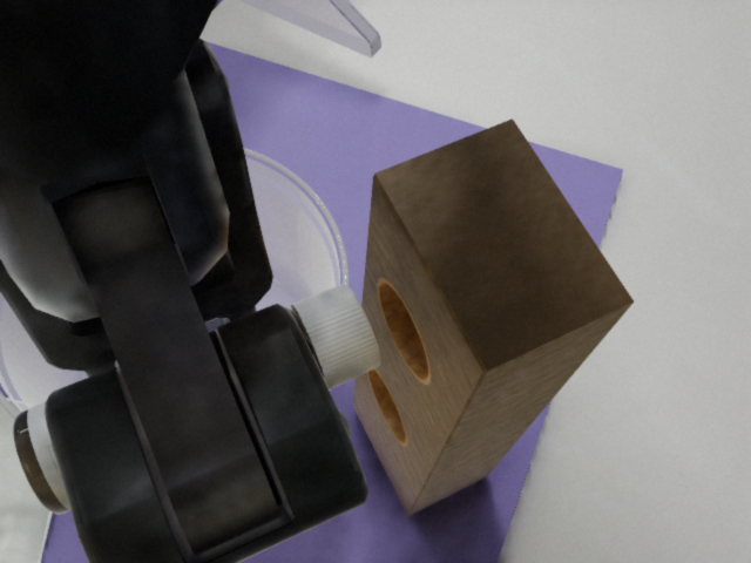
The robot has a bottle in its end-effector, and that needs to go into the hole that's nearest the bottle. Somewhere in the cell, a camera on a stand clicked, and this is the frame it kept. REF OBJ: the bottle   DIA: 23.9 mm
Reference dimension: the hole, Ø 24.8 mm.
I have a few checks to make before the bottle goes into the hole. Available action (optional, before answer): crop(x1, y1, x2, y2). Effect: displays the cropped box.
crop(280, 190, 540, 450)
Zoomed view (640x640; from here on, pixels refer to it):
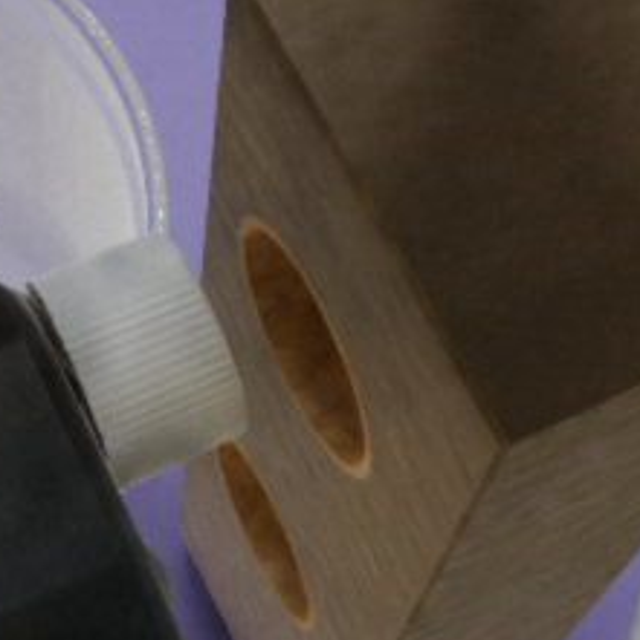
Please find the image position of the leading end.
[203, 329]
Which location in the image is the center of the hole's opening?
[302, 347]
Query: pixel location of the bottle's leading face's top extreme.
[159, 228]
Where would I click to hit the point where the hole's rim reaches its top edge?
[249, 227]
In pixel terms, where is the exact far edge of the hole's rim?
[275, 357]
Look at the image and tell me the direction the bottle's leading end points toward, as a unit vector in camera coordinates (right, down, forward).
[0.90, -0.38, 0.19]
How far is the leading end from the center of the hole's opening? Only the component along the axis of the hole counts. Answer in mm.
7.8 mm
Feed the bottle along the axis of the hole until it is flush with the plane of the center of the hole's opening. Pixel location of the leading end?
[277, 297]
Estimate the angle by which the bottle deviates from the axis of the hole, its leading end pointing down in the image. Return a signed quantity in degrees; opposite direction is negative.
0
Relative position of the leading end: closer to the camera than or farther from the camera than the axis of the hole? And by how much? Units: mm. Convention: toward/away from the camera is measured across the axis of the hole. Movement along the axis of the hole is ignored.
farther, 1.1 mm
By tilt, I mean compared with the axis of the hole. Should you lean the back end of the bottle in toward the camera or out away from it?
toward
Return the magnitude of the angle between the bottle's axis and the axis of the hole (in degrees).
2°
